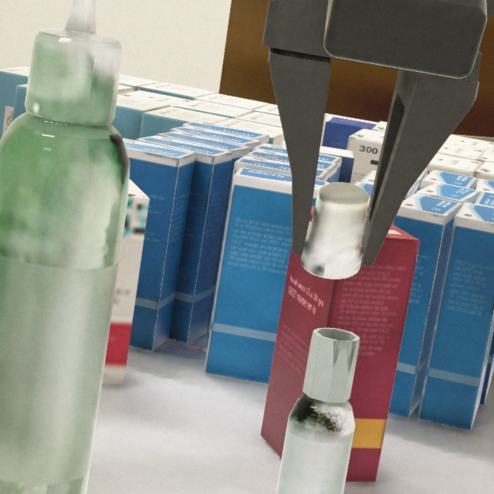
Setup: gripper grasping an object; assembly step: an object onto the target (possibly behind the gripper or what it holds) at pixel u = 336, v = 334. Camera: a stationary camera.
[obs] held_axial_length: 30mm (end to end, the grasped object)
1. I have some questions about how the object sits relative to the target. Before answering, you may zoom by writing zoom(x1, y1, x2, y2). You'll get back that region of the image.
zoom(230, 160, 470, 400)
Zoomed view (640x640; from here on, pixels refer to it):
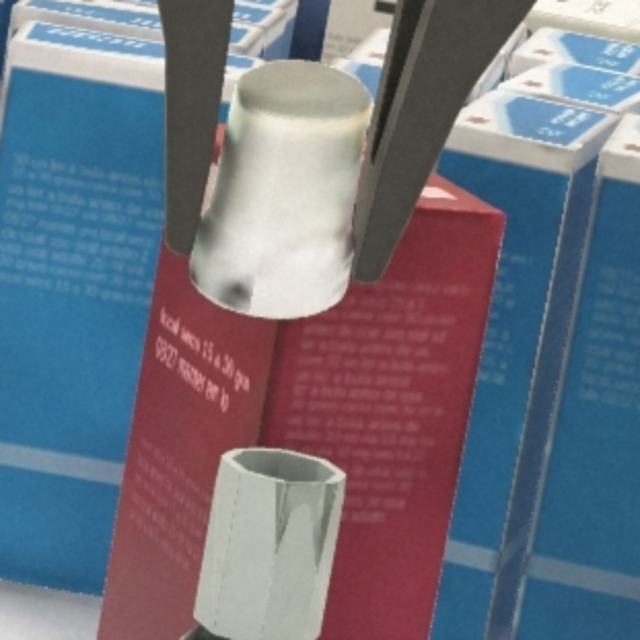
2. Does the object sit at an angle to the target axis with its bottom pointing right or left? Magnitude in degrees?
1 degree left
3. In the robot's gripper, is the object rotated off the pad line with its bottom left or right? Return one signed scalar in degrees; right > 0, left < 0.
1
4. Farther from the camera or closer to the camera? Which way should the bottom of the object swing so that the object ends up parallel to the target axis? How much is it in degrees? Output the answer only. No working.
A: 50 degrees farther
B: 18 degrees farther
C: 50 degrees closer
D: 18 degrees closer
D
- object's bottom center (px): (267, 280)
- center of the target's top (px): (284, 466)
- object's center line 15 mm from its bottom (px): (286, 185)
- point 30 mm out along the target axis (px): (321, 254)
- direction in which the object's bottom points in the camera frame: [-0.13, 0.85, 0.50]
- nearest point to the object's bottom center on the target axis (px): (315, 288)
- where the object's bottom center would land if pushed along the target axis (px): (237, 458)
